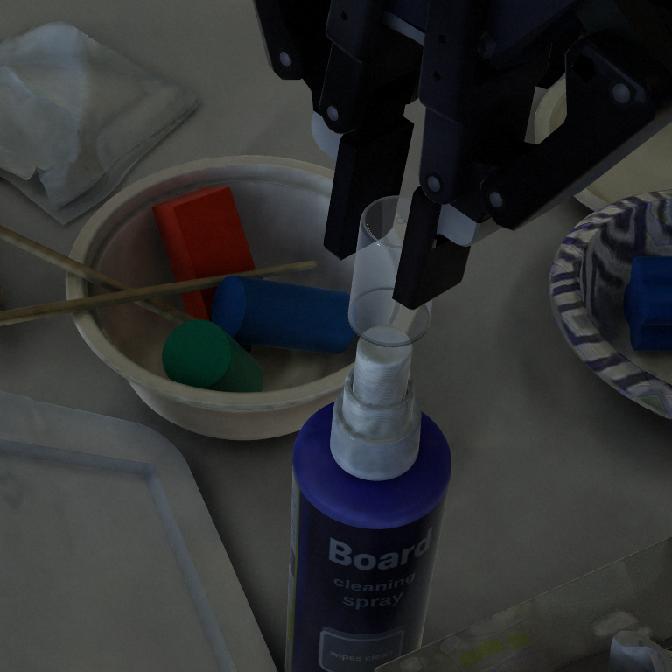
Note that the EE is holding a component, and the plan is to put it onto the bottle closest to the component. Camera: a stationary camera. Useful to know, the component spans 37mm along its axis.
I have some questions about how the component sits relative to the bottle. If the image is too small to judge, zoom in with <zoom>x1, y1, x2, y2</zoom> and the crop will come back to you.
<zoom>250, 160, 510, 420</zoom>
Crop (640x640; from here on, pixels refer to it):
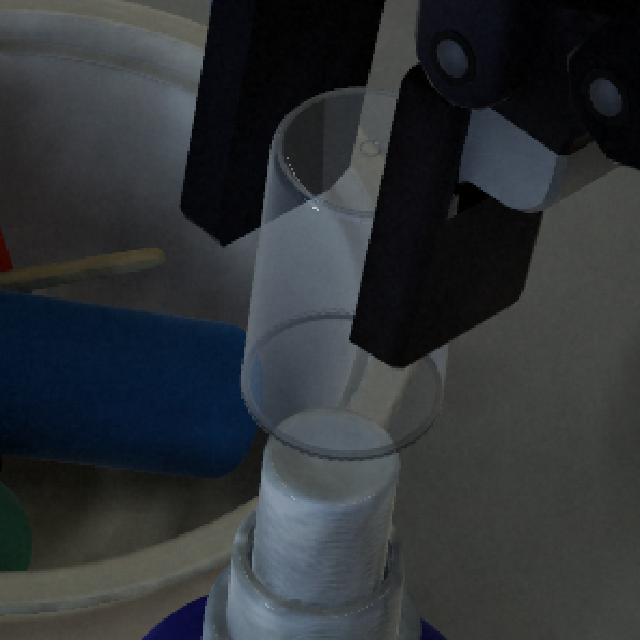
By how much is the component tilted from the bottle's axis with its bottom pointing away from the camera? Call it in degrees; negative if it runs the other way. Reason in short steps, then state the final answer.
If it were straight, the component would be seen about 44° from end-on
It's seen about 43° from end-on
Its rear end leans 44 - 43 = 1° nearer to the camera, so its bottom points further from the camera
Answer: +1
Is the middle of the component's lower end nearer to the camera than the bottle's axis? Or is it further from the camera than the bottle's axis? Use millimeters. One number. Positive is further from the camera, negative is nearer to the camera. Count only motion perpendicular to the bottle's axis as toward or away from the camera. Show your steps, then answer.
Bottom at [341, 386], bottle at [332, 454]
Gap along the axis ≈ 14.8 mm
Pushed straight on, it lands at [332, 473]
Its miss has a component of 19.7 px nearer to the camera
Scale that way ≈ 6.3 px/mm
Offset = 19.7 / 6.3 = 3.1 mm
Answer: -3.1
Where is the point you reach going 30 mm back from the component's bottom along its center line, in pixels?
[365, 195]
